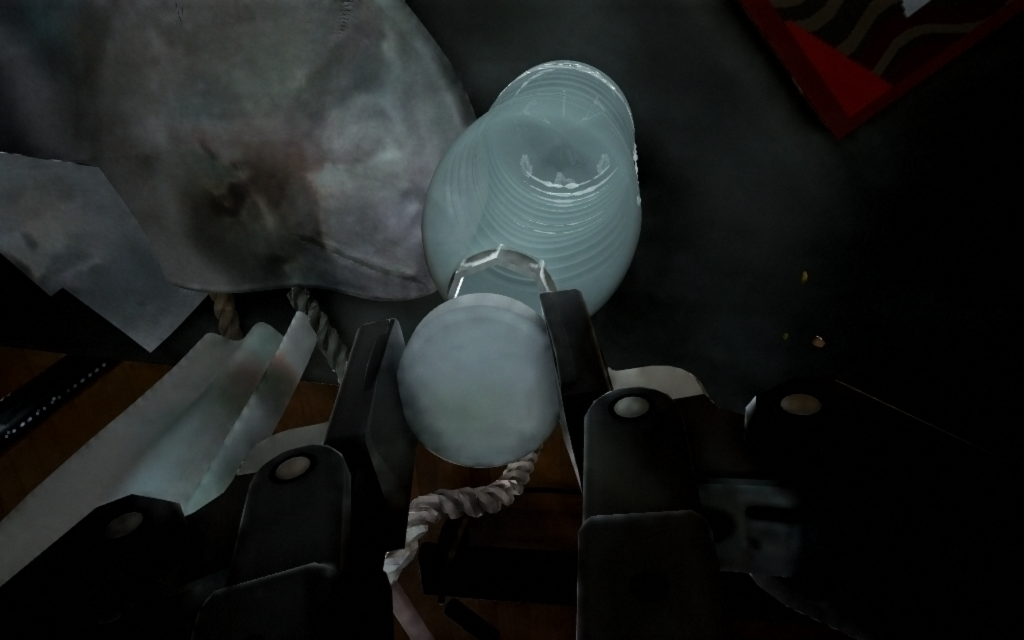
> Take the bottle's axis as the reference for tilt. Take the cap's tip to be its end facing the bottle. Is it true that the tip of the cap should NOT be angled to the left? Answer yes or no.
yes

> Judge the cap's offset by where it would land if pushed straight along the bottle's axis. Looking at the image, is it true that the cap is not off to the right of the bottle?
No

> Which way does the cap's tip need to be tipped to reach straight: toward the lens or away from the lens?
Toward the lens, by 14°.

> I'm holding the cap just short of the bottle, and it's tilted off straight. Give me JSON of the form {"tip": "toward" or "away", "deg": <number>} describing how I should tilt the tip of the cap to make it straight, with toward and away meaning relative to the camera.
{"tip": "toward", "deg": 14}

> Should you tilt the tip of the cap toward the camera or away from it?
toward

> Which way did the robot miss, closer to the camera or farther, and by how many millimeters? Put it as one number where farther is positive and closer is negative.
+1.5 mm

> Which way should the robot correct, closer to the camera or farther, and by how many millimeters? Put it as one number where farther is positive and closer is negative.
-1.5 mm
